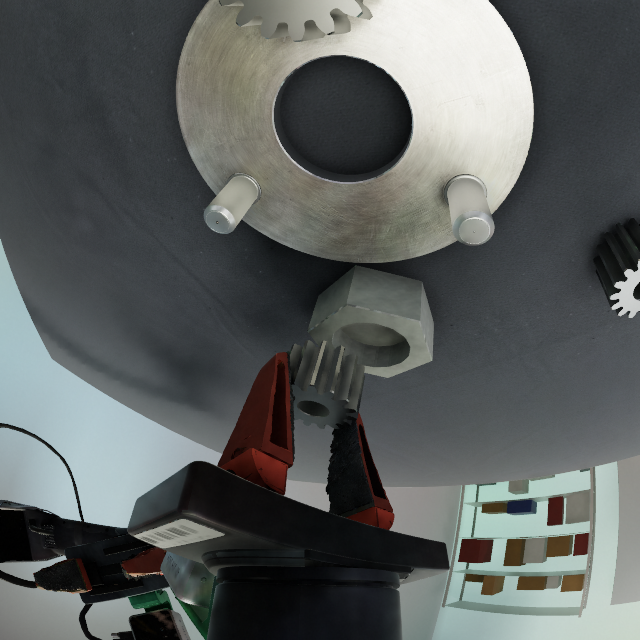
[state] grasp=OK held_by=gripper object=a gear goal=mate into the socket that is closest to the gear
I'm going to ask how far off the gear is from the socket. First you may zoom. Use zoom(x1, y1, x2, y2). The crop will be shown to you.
zoom(150, 270, 440, 560)
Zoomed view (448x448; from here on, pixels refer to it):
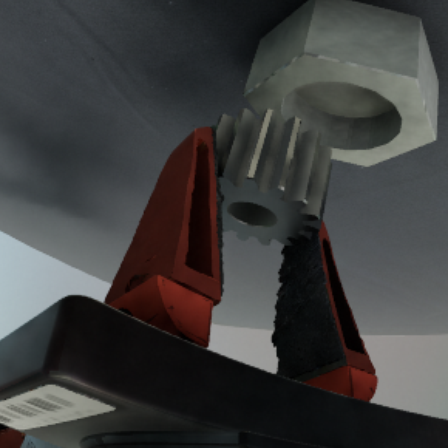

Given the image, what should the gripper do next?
Swing the gear's back end 7.2° away from the camera, pivoting on its leading end. Shift the gear 21.5 mm right and 0.9 mm away from the camera. Then push it straight in.
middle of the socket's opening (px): (340, 119)
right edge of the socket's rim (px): (400, 131)
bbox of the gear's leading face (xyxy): [209, 107, 332, 184]
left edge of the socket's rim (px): (280, 106)
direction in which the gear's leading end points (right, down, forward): [0.23, -0.70, 0.67]
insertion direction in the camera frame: [0.24, -0.78, 0.58]
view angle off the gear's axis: 55.5°
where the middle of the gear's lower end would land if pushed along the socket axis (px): (281, 105)
